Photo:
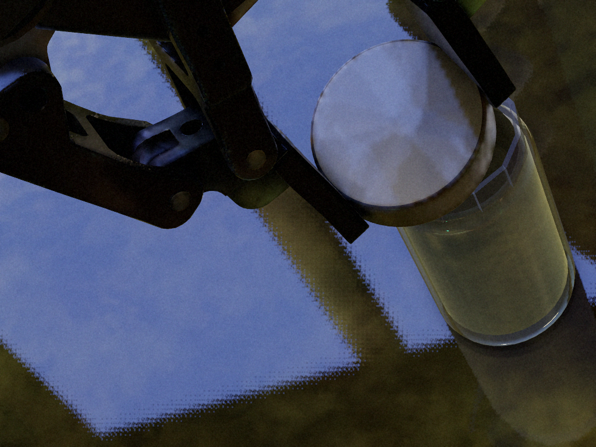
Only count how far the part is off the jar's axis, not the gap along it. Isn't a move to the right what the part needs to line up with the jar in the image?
Yes
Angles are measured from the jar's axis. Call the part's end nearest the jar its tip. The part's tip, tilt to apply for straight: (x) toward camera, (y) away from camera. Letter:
x
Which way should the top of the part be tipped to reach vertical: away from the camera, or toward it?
away
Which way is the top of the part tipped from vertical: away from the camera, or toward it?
toward
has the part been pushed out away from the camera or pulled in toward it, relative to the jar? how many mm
pulled in toward the camera, 2 mm
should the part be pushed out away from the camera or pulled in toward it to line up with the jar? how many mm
pushed out away from the camera, 2 mm
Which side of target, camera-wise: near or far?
Near.
